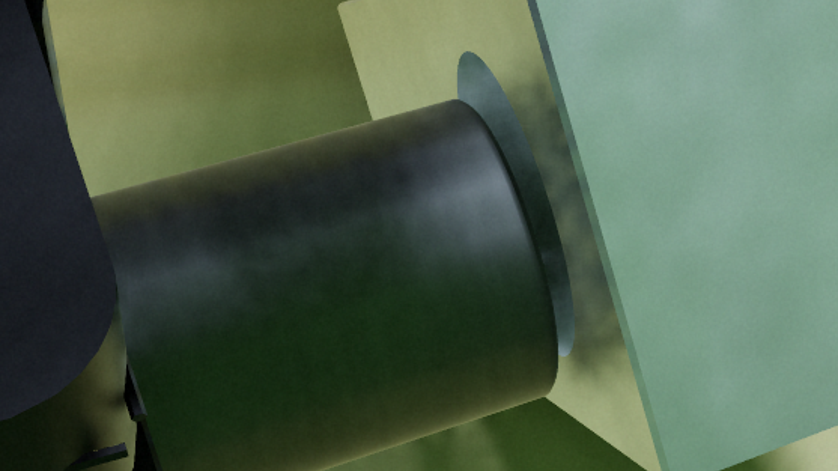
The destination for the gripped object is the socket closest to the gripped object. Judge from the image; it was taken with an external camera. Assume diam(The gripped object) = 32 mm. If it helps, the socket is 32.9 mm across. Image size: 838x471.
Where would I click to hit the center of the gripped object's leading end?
(502, 248)
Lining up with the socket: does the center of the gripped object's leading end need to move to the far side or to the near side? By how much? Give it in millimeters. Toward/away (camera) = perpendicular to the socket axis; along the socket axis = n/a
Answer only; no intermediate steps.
0.3 mm to the near side
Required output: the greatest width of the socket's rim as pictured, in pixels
320
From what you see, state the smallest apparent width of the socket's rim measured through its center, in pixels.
65
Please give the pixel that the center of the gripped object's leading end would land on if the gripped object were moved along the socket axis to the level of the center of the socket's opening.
(524, 240)
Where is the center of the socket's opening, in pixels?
(513, 206)
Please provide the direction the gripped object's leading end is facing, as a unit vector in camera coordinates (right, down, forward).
[0.91, -0.30, 0.29]
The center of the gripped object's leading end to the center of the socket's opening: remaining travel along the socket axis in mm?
2.5 mm
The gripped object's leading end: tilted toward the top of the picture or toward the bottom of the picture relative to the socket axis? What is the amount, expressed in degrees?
1 degree down
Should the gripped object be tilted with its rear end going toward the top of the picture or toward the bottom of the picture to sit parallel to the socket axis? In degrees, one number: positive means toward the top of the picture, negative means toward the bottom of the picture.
-1
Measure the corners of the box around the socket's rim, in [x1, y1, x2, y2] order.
[457, 51, 574, 355]
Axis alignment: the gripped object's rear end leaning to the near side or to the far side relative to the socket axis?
near side
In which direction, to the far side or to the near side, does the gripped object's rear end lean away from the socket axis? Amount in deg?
2 degrees to the near side
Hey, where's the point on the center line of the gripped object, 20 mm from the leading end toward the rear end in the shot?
(314, 304)
